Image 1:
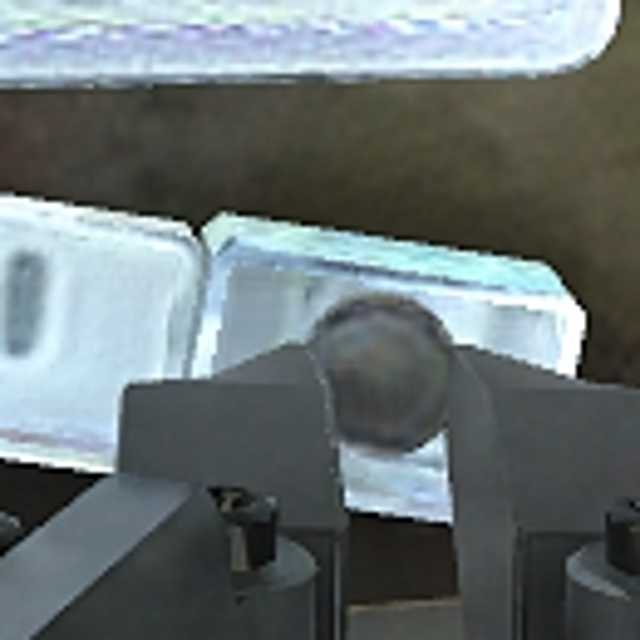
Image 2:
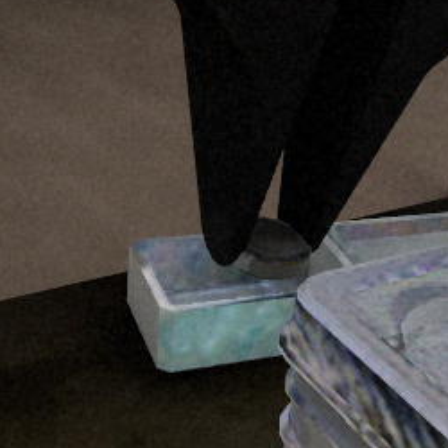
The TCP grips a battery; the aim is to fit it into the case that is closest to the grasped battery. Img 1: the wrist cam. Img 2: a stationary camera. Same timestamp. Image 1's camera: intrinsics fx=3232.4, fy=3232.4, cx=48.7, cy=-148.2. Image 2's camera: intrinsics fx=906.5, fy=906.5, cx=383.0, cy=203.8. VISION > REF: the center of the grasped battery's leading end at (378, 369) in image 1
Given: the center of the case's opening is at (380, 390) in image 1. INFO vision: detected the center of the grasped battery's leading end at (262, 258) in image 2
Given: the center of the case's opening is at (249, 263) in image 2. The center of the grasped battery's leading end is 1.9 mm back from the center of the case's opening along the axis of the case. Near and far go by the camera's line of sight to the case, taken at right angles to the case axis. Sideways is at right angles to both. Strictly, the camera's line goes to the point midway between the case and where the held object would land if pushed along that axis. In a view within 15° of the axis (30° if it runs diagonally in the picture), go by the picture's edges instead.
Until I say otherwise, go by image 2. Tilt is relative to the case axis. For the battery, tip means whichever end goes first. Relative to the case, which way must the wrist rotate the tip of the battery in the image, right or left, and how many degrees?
Right, 8.3 degrees
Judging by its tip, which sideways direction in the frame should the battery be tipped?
Right
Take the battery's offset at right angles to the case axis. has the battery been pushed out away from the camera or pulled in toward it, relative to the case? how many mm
pulled in toward the camera, 1.6 mm
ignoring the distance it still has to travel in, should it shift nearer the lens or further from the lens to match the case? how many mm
further from the lens, 1.6 mm
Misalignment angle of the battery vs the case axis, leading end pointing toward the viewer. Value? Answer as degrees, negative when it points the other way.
-1.7
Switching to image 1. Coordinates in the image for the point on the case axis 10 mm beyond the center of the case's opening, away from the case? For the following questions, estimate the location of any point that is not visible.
(402, 436)
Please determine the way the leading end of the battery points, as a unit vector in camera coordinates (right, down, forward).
[0.05, -0.05, 1.00]
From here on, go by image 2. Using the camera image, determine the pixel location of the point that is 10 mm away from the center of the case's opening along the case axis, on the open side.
(256, 194)
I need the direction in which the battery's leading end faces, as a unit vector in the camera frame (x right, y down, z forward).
[-0.30, 0.86, 0.42]
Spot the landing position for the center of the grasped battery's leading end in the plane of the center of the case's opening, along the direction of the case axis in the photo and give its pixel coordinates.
(260, 271)
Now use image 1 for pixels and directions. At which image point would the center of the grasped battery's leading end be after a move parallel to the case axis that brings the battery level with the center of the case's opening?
(374, 360)
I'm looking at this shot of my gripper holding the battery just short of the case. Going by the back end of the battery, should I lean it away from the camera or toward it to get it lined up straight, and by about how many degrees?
Away from the camera, 8.0°
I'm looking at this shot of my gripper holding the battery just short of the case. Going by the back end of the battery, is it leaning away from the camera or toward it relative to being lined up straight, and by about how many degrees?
Toward the camera, 8.0°
